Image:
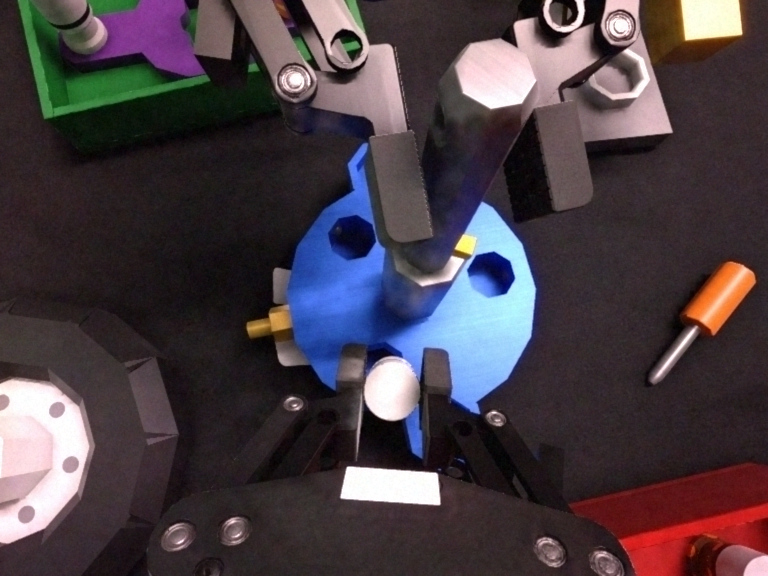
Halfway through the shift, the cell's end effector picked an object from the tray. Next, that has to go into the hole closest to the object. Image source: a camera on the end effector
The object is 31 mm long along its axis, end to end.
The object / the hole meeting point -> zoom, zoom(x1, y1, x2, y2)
zoom(340, 300, 480, 440)
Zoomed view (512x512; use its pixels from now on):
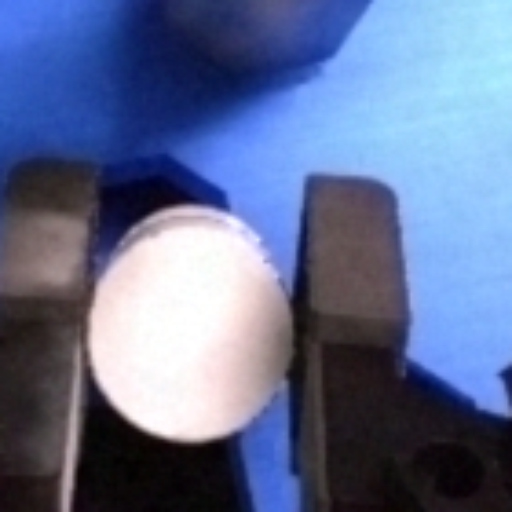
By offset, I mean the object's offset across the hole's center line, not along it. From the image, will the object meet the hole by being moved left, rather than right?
Yes
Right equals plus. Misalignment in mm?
4.3 mm
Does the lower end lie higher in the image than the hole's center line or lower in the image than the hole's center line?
lower
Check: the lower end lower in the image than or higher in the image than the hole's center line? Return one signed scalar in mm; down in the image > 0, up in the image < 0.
5.0
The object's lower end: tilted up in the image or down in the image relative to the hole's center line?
up
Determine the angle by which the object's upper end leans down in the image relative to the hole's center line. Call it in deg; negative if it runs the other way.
9.6
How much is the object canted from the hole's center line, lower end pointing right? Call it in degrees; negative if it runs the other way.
3.0
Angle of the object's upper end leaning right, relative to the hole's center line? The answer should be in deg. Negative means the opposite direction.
-3.0
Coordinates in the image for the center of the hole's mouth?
(148, 246)
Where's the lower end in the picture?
(191, 293)
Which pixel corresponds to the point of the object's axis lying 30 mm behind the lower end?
(191, 332)
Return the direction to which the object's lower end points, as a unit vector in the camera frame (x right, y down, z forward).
[0.02, 0.08, 1.00]
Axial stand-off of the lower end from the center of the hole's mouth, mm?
Can't tell exactly from nearly end-on: probably 0 to 15 mm. A side view would help.
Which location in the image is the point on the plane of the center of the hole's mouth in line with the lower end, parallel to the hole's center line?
(190, 295)
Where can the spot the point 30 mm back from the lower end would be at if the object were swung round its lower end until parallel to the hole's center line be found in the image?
(209, 273)
